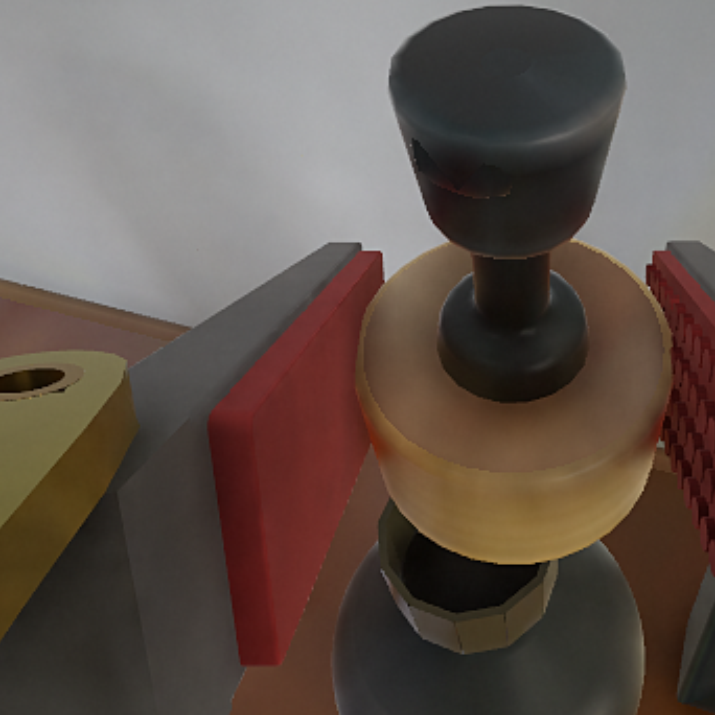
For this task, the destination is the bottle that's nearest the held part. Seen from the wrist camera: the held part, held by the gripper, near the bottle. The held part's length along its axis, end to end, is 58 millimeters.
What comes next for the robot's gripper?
Move the held part 9.1 mm to the left and 3.0 mm away from the viewer. Then slide it straight on.
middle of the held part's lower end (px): [515, 436]
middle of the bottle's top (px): [466, 530]
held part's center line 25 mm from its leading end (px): [512, 323]
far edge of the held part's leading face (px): [499, 330]
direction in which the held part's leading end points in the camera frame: [0.01, 0.61, 0.79]
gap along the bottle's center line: 35.1 mm
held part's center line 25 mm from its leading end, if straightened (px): [509, 324]
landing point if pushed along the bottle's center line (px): [520, 539]
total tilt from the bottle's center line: 0.8°
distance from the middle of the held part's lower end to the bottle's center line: 9.6 mm
